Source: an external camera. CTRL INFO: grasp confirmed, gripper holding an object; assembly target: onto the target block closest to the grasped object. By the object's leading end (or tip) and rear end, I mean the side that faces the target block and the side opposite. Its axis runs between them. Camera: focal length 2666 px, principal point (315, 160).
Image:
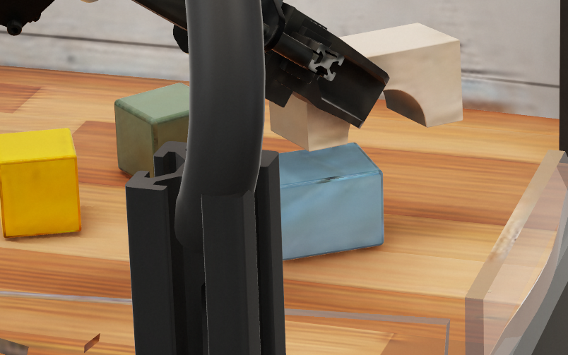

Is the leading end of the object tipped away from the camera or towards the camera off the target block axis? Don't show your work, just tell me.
Towards

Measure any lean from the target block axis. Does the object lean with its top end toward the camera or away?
away

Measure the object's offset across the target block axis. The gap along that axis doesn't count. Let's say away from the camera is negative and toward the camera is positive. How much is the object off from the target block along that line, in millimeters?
-9 mm

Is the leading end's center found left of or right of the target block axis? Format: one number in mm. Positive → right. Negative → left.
28

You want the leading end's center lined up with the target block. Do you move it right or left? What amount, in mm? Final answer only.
28 mm left

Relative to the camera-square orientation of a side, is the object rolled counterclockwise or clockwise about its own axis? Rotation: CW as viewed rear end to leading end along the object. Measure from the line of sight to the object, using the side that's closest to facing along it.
Counterclockwise

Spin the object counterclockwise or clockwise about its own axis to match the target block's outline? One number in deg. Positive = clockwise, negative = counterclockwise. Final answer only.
10

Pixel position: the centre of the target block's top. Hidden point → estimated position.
(287, 167)

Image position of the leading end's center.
(367, 126)

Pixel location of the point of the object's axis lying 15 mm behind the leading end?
(365, 85)

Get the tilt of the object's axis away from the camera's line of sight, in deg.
73

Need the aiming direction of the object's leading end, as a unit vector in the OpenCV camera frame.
[0.05, 0.95, 0.30]

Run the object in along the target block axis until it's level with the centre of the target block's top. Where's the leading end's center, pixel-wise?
(367, 155)

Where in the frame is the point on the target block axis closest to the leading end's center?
(286, 138)

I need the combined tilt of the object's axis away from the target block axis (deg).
5
